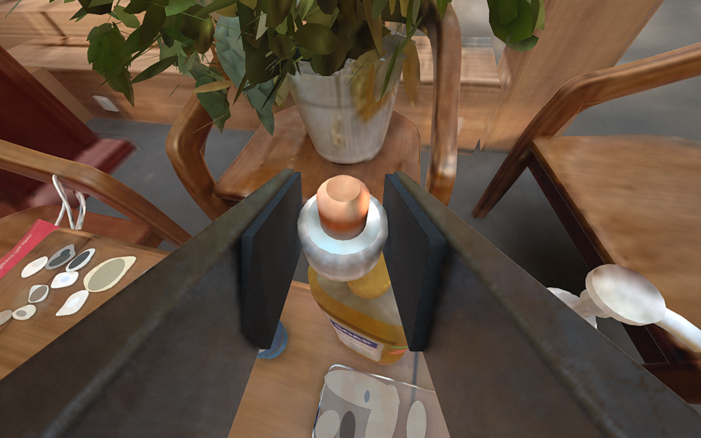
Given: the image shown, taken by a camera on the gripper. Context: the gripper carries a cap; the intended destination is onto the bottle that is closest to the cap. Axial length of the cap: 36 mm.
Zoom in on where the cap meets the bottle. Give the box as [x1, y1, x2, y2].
[240, 140, 430, 330]
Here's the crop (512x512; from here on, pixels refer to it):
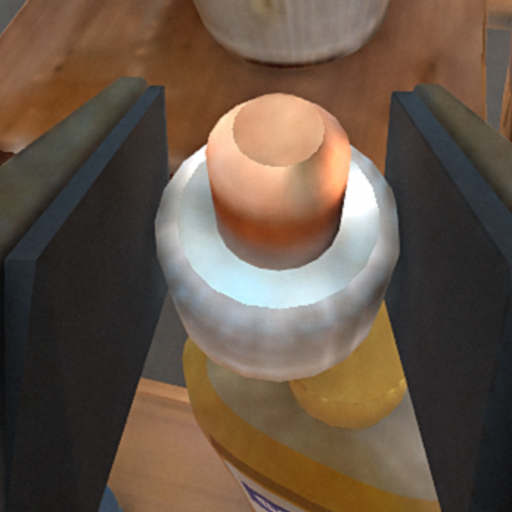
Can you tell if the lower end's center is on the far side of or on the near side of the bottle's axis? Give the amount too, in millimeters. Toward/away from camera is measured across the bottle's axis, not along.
2 mm to the near side
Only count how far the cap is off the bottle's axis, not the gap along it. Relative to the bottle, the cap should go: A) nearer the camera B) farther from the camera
B
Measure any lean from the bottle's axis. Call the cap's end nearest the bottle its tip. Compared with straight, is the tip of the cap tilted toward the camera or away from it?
The tip is tilted 5° away from the camera.
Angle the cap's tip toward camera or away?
toward
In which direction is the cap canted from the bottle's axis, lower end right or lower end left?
Left
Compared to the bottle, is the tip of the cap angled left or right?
Left.
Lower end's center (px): (278, 277)
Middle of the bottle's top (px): (348, 336)
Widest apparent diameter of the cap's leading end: 208 px
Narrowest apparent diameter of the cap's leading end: 190 px
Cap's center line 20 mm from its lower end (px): (278, 209)
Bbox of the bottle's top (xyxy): [281, 277, 415, 402]
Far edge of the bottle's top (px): (341, 277)
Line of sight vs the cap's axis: 24 deg
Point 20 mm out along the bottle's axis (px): (348, 285)
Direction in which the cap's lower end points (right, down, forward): [-0.03, 0.50, 0.86]
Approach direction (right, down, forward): [0.06, 0.57, 0.82]
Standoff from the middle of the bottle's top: 29 mm
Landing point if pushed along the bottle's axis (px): (292, 353)
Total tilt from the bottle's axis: 7 deg
